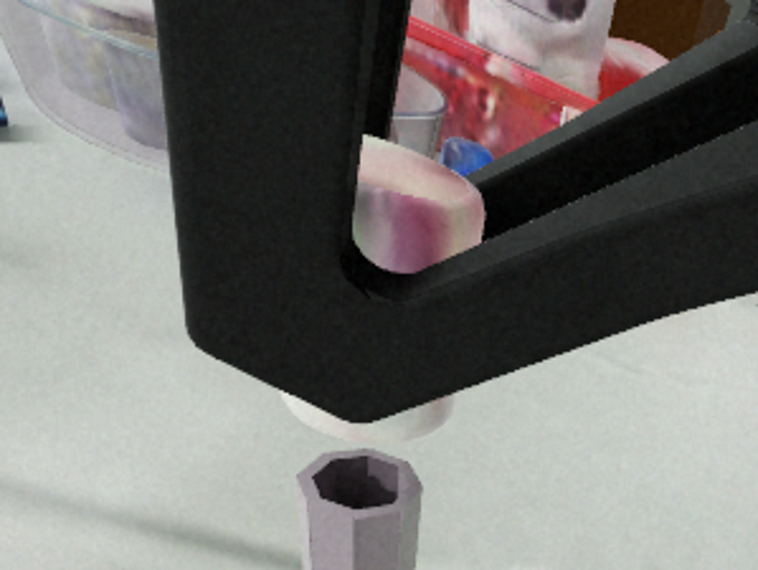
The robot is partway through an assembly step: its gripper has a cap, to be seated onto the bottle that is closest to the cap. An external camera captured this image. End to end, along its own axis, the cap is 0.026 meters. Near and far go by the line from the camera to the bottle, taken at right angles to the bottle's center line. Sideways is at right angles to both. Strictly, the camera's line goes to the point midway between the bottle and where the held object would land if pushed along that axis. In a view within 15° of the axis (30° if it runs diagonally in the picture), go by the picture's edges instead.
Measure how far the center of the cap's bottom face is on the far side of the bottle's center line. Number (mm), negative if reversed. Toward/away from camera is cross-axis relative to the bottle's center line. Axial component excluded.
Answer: 3.0
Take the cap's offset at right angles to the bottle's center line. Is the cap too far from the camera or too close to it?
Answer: Too far from the camera, by 3.0 mm.
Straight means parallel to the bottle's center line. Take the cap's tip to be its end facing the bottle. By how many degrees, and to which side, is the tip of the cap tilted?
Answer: 2° to the left
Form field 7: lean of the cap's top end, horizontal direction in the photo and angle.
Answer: Right, 2°
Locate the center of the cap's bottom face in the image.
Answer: (372, 402)
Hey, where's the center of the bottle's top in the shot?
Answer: (362, 481)
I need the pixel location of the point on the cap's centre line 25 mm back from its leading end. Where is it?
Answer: (386, 174)
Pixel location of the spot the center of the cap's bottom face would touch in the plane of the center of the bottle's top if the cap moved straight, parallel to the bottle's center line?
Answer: (370, 465)
